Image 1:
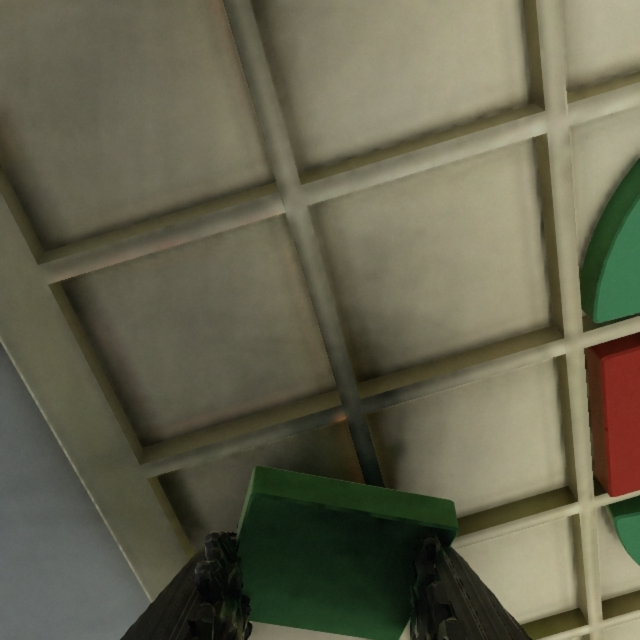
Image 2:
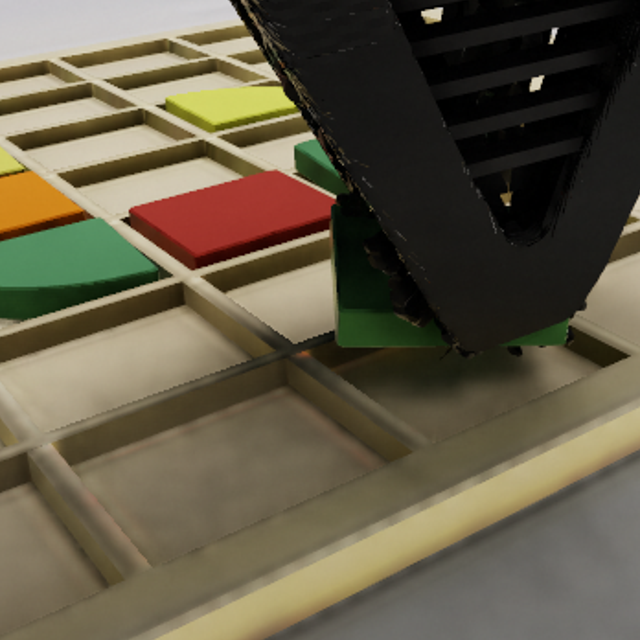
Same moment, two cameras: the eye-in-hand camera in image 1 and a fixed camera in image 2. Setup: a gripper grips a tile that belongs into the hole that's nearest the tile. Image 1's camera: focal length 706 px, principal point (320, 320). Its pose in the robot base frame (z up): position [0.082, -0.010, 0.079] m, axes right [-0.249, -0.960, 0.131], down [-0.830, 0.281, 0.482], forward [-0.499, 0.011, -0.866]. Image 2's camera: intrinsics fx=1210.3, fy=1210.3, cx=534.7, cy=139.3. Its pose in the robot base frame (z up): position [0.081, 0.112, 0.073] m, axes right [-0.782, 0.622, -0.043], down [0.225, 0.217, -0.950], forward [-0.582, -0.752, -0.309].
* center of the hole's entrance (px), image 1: (275, 520)
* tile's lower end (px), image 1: (331, 545)
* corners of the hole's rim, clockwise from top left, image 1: (144, 477), (346, 418), (389, 558), (213, 609)
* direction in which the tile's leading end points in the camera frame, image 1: [0.02, -0.57, 0.82]
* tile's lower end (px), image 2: (440, 287)
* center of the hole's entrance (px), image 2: (465, 353)
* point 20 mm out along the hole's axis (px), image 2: (454, 193)
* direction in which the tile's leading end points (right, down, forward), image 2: [-0.11, 0.91, 0.39]
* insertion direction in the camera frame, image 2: [0.04, 0.95, 0.31]
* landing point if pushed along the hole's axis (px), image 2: (443, 329)
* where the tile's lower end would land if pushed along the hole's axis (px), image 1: (325, 515)
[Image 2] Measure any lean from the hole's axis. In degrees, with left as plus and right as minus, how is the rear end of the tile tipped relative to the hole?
-8°
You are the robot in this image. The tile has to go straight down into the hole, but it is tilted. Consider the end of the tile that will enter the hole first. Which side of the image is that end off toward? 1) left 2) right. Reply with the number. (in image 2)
1
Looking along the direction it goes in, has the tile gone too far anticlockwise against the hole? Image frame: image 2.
No
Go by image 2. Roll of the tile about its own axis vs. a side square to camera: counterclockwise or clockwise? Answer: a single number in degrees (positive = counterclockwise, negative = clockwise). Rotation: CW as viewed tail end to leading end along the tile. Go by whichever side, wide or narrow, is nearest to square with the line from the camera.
+9
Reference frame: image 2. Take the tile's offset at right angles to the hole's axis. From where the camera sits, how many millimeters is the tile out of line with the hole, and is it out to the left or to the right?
2.4 mm, to the left
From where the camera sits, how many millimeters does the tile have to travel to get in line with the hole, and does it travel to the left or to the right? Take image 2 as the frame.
2.4 mm, to the right
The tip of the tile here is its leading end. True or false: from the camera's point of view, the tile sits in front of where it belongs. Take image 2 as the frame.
False
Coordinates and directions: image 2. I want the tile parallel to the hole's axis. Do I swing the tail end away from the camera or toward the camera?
away
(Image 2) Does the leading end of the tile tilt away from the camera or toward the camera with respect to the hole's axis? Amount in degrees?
away, 6°
